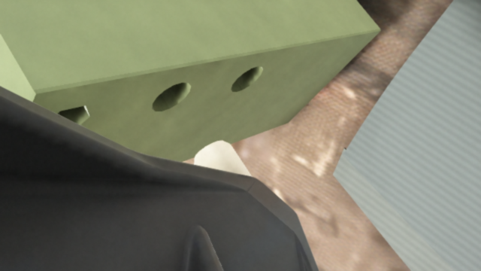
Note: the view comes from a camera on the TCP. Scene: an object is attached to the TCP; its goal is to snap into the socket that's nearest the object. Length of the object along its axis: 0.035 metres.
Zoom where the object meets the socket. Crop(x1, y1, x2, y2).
crop(120, 70, 260, 210)
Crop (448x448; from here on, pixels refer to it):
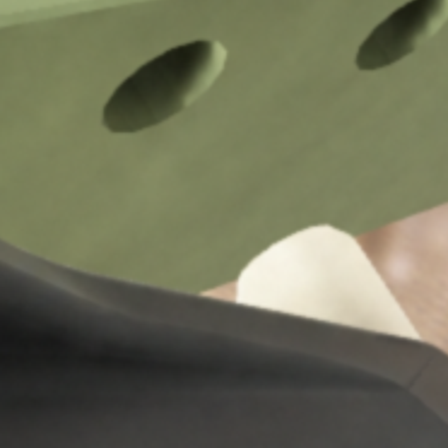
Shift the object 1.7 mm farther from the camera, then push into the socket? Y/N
Yes. It's already straight, so go ahead.
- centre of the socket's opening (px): [165, 87]
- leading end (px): [280, 250]
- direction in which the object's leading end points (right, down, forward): [-0.54, -0.81, 0.22]
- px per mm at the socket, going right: 16.0
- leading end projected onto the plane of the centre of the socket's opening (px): [163, 75]
